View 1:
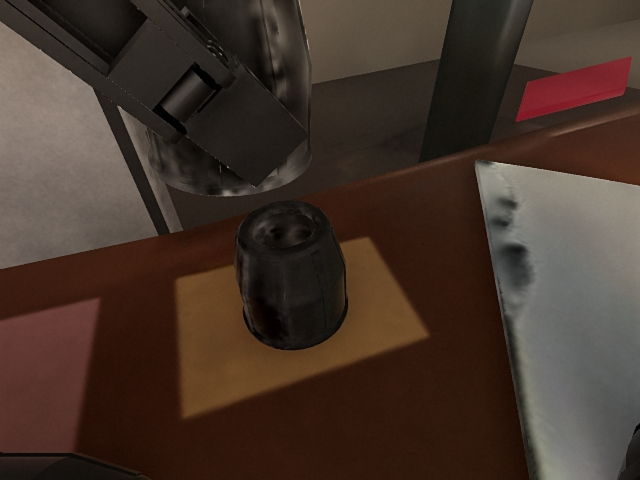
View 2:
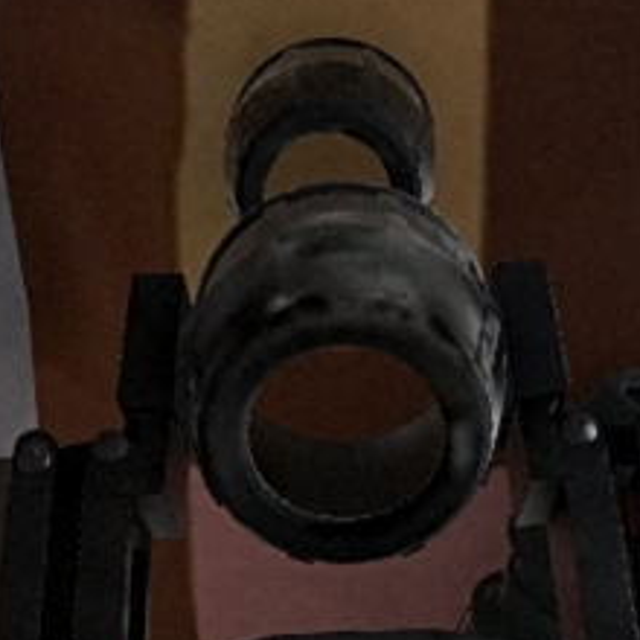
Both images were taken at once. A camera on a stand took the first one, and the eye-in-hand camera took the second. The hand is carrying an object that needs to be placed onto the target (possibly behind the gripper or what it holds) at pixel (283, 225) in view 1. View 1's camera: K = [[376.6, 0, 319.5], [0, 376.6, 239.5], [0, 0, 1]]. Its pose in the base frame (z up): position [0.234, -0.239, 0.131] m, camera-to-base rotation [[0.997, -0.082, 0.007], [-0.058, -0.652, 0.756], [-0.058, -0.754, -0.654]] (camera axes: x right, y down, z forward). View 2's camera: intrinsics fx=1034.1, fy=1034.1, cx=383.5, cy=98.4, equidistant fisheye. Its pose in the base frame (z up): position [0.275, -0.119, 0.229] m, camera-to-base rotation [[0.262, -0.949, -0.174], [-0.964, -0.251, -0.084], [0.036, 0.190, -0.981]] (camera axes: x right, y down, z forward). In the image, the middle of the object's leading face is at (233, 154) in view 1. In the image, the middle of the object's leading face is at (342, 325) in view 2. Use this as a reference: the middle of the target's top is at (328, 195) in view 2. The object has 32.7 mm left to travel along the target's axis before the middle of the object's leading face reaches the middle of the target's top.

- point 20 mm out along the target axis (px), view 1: (276, 178)
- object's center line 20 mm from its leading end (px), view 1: (226, 85)
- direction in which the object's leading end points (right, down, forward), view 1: [-0.05, 0.77, 0.63]
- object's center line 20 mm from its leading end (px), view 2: (343, 368)
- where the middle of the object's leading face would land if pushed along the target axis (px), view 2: (343, 256)
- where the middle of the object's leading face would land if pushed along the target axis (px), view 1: (252, 237)

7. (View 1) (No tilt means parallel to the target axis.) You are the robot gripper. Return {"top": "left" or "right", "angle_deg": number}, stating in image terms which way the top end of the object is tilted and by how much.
{"top": "right", "angle_deg": 6}

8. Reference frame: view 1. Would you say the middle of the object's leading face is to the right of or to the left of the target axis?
left

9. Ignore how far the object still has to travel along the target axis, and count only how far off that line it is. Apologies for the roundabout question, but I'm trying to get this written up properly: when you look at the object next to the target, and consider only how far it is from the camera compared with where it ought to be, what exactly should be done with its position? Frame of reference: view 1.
Move it farther from the camera

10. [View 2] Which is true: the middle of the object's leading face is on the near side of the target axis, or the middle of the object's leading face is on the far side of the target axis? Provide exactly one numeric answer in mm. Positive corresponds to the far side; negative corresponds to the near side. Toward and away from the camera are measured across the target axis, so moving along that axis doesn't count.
11.9

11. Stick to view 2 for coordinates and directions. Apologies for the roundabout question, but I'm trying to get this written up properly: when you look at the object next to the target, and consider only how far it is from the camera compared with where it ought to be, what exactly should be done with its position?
Move it closer to the camera
